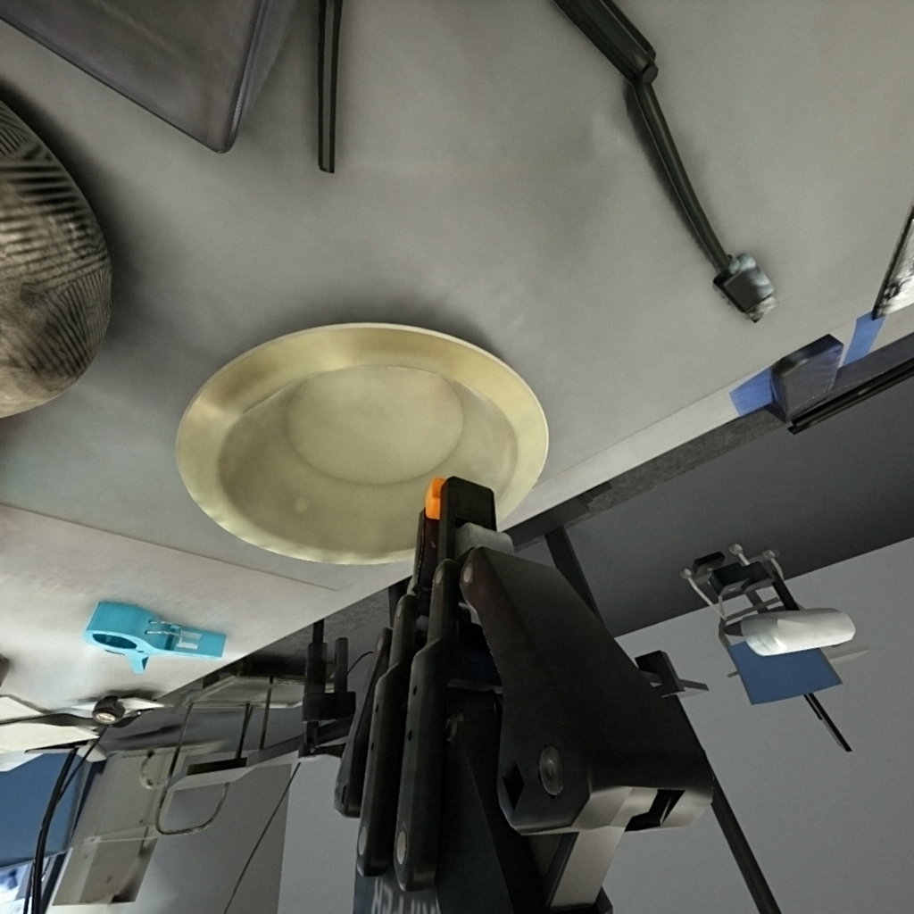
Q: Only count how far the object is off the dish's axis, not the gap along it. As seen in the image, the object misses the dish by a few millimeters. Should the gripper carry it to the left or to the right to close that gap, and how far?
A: To the left, 30.0 mm
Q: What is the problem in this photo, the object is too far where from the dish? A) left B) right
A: B
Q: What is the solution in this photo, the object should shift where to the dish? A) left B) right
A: A
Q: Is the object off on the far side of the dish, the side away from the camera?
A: No
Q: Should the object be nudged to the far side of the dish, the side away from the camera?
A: Yes
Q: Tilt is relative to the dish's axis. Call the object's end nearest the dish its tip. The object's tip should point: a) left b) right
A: a
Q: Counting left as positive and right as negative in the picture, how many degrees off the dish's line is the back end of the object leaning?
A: 2°
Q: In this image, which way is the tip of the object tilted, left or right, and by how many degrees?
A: Right, 2 degrees
